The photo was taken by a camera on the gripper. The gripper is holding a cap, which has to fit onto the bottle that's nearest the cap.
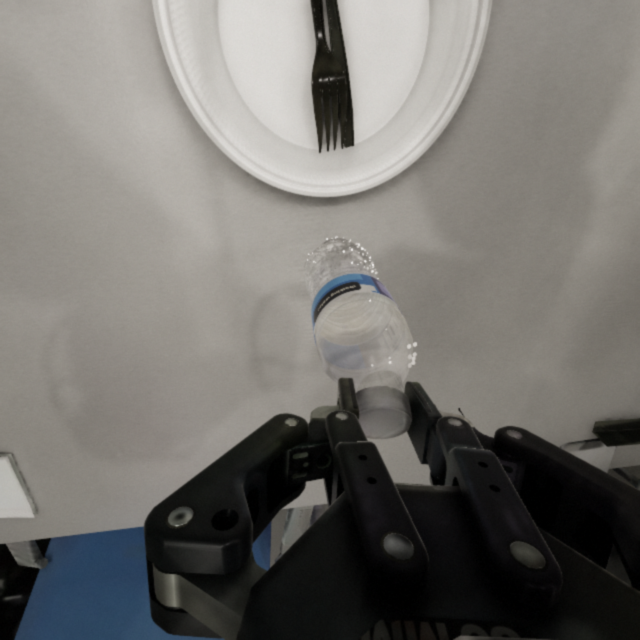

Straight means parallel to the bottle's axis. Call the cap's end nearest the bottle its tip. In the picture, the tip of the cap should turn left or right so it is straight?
left
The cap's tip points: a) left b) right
b
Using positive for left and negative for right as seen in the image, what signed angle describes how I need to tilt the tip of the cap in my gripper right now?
11°
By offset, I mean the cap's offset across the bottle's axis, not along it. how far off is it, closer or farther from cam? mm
closer, 5.3 mm
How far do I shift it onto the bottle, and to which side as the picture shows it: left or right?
3.2 mm to the right
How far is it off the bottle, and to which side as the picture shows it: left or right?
3.2 mm to the left
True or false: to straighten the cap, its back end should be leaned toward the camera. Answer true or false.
true
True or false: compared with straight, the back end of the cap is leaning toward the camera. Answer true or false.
false
